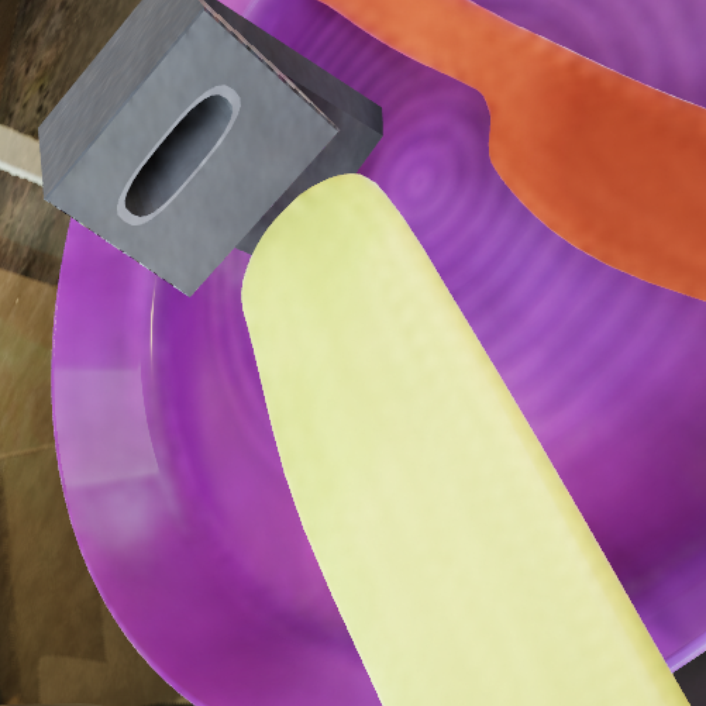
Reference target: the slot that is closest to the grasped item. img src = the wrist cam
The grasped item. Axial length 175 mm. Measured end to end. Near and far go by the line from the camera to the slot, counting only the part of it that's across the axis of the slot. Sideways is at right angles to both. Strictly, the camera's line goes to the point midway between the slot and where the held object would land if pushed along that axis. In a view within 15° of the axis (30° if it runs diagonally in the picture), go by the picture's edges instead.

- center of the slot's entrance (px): (178, 157)
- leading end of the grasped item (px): (289, 216)
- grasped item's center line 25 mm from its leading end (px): (353, 343)
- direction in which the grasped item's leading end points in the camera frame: [-0.23, -0.52, 0.83]
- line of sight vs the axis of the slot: 22 deg
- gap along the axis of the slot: 31.5 mm
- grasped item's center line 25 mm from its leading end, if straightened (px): (367, 332)
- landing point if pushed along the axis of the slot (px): (229, 126)
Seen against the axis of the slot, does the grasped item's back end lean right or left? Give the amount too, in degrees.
3 deg left
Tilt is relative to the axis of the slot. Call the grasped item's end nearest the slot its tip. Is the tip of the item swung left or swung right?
It's swung right.
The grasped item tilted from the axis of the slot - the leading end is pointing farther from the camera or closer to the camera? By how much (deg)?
1 deg closer
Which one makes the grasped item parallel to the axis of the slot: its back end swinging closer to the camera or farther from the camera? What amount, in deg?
1 deg closer
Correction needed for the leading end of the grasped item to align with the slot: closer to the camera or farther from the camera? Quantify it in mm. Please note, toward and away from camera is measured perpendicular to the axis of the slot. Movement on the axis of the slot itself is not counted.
0.2 mm farther
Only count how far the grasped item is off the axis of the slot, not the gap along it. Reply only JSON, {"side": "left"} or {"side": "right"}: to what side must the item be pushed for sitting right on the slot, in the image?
{"side": "left"}
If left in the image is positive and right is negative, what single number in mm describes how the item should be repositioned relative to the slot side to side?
+8.3 mm
